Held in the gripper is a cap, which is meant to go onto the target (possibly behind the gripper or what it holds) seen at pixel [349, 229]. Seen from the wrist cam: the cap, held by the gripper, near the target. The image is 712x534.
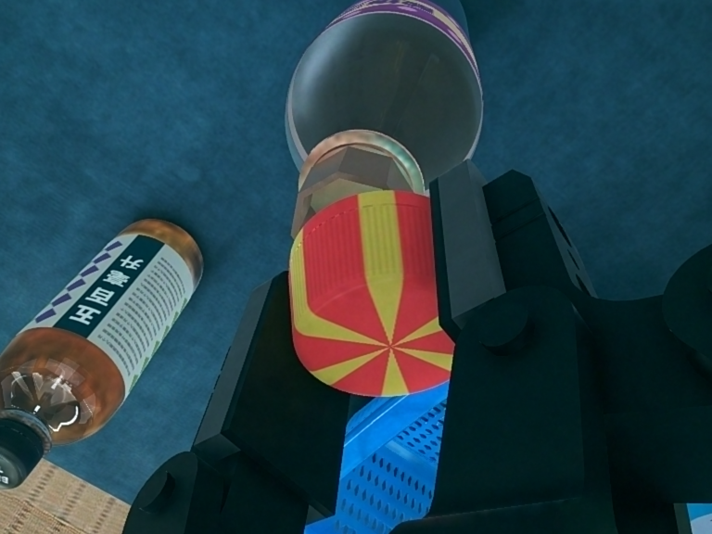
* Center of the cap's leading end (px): (382, 263)
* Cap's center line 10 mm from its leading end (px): (386, 306)
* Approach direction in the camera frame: [0.13, -0.52, 0.84]
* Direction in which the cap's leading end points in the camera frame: [-0.04, -0.70, 0.72]
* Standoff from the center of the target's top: 23.4 mm
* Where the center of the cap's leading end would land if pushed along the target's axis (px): (392, 204)
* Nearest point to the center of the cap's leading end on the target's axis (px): (331, 290)

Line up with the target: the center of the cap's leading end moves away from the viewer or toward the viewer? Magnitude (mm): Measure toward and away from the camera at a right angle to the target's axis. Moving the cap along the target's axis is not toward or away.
7.9 mm away

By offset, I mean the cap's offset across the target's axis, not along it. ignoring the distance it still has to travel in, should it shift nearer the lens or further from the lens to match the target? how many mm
further from the lens, 7.9 mm

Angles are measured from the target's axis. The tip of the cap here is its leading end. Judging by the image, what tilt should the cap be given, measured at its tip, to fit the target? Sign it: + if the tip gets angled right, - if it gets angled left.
12°

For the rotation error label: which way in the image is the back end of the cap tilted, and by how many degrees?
Right, 12°

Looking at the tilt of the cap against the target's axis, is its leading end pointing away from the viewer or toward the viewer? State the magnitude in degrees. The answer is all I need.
11° toward
